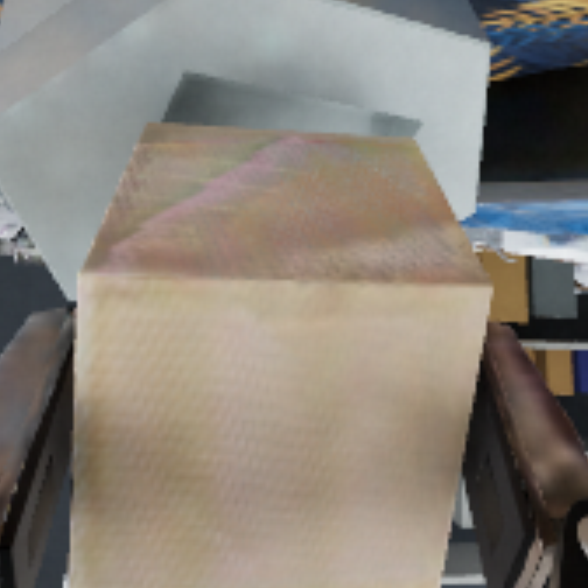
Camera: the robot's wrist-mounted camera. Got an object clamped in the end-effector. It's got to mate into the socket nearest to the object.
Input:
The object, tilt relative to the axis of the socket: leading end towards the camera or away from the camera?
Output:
away

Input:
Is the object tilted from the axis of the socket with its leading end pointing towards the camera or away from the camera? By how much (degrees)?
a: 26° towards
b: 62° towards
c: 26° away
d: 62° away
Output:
c

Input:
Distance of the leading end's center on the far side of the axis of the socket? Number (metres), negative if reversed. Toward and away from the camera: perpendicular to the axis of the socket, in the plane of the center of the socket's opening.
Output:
0.000

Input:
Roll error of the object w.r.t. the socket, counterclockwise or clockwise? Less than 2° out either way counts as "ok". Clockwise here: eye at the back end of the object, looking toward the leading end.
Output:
counterclockwise

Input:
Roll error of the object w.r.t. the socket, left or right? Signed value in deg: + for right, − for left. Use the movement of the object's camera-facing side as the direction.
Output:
-16

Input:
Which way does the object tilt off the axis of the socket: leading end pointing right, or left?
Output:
right

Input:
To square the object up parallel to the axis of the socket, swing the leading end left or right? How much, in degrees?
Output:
3° left

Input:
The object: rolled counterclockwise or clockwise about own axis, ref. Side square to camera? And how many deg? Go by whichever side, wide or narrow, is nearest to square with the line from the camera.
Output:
6° clockwise
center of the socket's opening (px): [263, 183]
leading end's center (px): [273, 251]
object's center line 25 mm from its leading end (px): [274, 319]
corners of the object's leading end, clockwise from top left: [145, 121], [415, 137], [383, 364], [133, 363]
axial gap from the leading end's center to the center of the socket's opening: 0.020 m
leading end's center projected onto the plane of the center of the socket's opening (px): [264, 183]
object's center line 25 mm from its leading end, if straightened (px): [287, 357]
